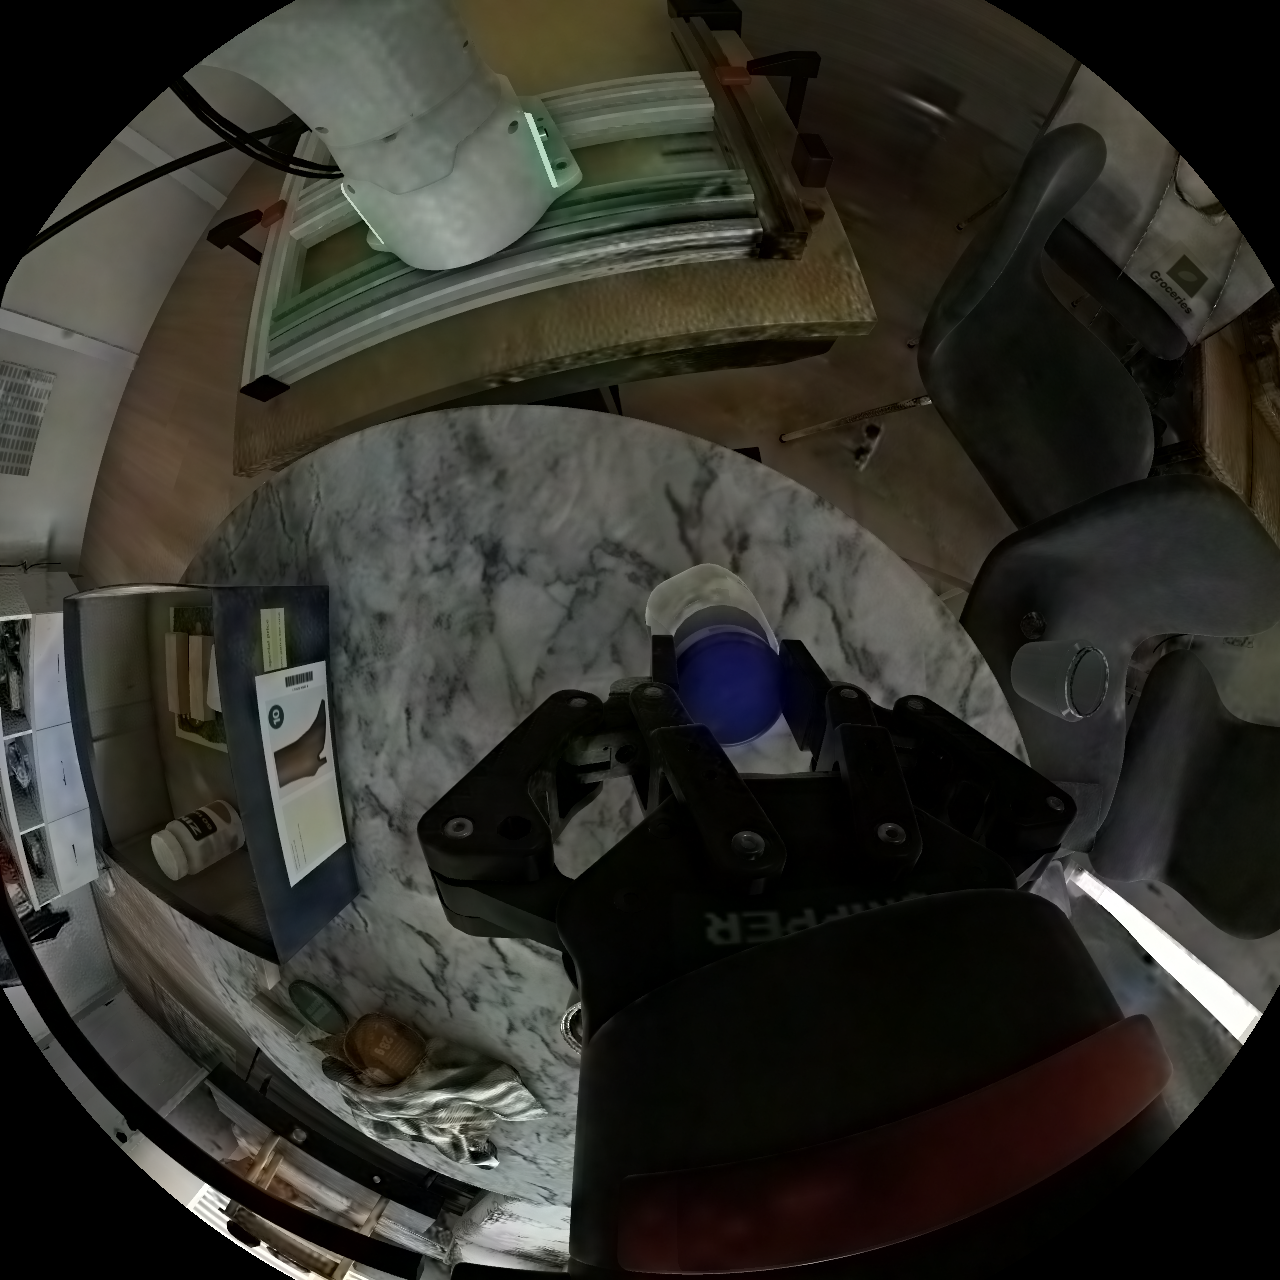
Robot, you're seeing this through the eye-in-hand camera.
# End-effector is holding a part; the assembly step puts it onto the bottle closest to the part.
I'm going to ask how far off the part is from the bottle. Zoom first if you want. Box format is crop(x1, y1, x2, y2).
crop(600, 550, 840, 790)
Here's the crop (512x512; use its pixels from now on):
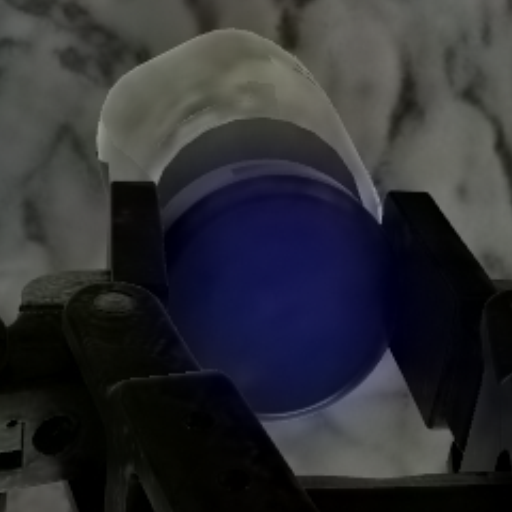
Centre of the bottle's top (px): (257, 224)
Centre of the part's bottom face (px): (259, 275)
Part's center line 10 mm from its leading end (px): (269, 293)
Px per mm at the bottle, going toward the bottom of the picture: 5.9
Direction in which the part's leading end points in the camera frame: [0.01, -0.20, 0.98]

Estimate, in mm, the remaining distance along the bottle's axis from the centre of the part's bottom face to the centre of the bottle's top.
Hard to tell when looking along the axis: probably 0 to 18 mm. A look from the side would help.
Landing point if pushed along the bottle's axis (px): (258, 270)

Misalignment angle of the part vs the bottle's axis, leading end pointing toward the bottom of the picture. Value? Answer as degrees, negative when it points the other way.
-7

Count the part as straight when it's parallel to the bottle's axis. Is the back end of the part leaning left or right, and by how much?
Right, 5°

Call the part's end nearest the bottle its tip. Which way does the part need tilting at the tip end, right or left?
Right

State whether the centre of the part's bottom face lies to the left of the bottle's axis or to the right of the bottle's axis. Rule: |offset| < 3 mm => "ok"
ok

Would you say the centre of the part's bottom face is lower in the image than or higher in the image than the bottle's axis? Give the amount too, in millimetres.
Lower, 8 mm

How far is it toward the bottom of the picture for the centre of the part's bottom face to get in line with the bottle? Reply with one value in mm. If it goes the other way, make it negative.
-8
